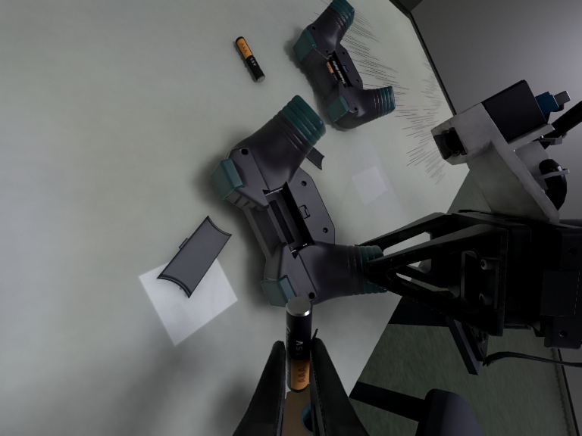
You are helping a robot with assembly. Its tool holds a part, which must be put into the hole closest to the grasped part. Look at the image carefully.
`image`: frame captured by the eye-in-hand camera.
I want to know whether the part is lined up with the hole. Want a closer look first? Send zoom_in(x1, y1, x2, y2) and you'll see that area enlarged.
zoom_in(220, 286, 370, 436)
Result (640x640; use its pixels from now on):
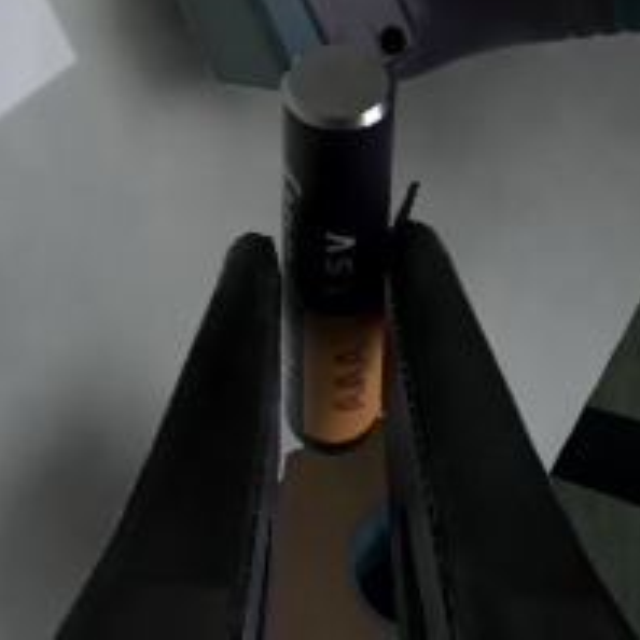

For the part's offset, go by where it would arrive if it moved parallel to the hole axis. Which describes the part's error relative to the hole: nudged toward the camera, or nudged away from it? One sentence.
It's nudged away from the camera.

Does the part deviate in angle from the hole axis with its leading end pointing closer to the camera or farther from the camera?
Closer

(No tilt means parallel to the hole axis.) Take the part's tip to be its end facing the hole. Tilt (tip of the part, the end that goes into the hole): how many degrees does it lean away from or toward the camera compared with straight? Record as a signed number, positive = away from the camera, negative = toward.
-2°
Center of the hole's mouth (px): (403, 562)
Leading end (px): (331, 412)
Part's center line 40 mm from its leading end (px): (337, 117)
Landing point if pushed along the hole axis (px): (330, 520)
